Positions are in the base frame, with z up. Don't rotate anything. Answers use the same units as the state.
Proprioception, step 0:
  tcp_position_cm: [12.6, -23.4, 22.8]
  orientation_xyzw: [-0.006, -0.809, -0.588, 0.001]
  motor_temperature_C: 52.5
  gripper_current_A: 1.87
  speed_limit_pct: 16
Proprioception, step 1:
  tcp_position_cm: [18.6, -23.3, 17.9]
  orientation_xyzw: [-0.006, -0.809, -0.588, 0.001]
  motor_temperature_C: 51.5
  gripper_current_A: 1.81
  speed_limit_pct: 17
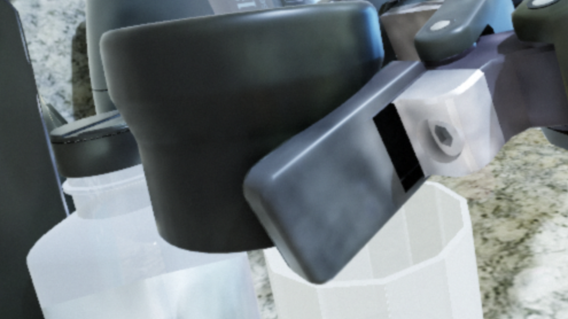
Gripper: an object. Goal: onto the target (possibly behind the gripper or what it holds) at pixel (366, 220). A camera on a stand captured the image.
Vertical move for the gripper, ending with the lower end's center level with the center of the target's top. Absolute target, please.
[18.6, -23.3, 17.4]
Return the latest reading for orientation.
[-0.006, -0.809, -0.588, 0.001]
